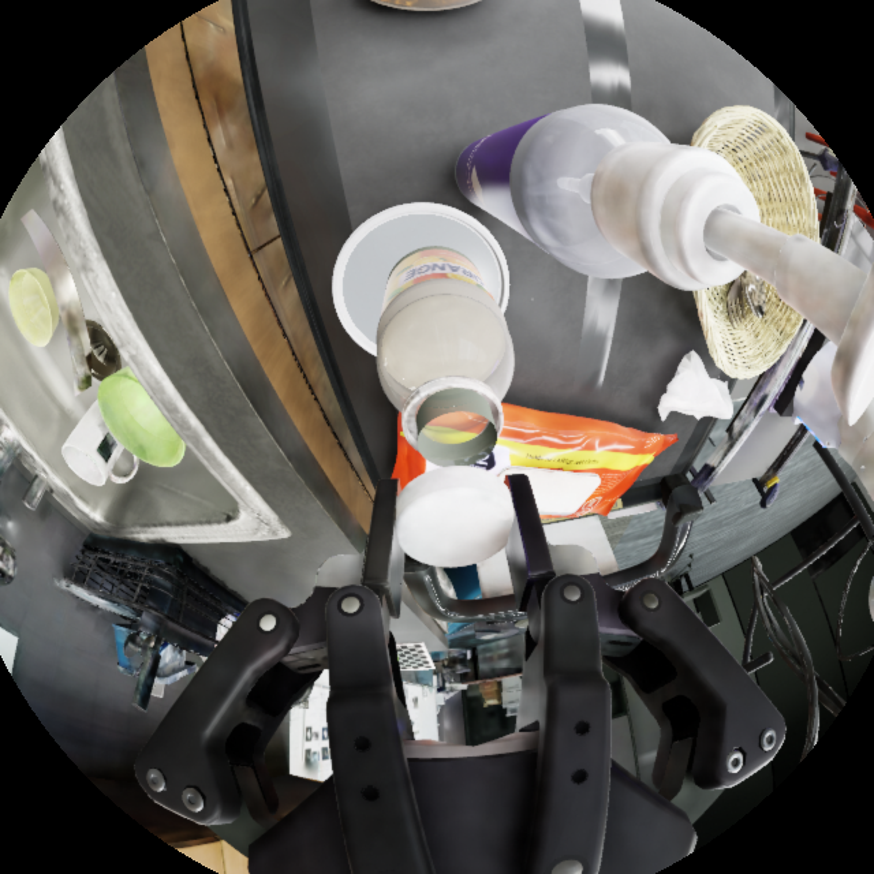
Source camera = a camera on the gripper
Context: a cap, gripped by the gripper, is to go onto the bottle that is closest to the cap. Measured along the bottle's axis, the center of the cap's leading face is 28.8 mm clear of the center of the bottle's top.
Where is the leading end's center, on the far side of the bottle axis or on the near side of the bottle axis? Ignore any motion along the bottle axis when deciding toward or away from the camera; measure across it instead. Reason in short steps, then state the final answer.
Leading end at (454, 510), bottle at (453, 427)
Gap along the axis ≈ 28.8 mm
Pushed straight on, it lands at (446, 440)
Its miss has a component of 12.6 px to the far side
Scale that way ≈ 2.05 px/mm
Offset = 12.6 / 2.05 = 6.1 mm
So: Far side
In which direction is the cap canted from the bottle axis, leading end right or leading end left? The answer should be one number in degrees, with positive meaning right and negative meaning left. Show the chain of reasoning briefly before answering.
Leading end at (454, 510)
10 mm back along its center line: (457, 537)
If it were straight, that would be at (457, 540)
The difference has a component of 0.8 px right
At about 3.62 px/mm, that's 0.8 / 3.62 = 0.2 mm
Its rear end leans asin(0.2 / 10) = 1° that way, so its leading end points left
So: -1
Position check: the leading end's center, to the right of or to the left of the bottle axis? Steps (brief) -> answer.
Leading end at (454, 510), bottle at (453, 427)
Gap along the axis ≈ 28.8 mm
Pushed straight on, it lands at (446, 440)
Its miss has a component of 8.2 px left
Scale that way ≈ 2.91 px/mm
Offset = 8.2 / 2.91 = 2.8 mm
So: Left
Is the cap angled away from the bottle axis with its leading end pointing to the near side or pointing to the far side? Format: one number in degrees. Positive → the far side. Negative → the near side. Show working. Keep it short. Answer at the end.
If it were straight, the cap would be seen about 58° from end-on
It's seen about 49° from end-on
Its rear end leans 58 - 49 = 9° to the near side, so its leading end points to the far side
So: +9
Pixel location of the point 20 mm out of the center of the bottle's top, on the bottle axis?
(459, 473)
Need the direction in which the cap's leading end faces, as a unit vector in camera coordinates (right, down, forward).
[-0.06, -0.58, 0.81]
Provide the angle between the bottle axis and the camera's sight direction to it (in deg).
44
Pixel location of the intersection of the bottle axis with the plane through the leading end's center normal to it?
(462, 497)
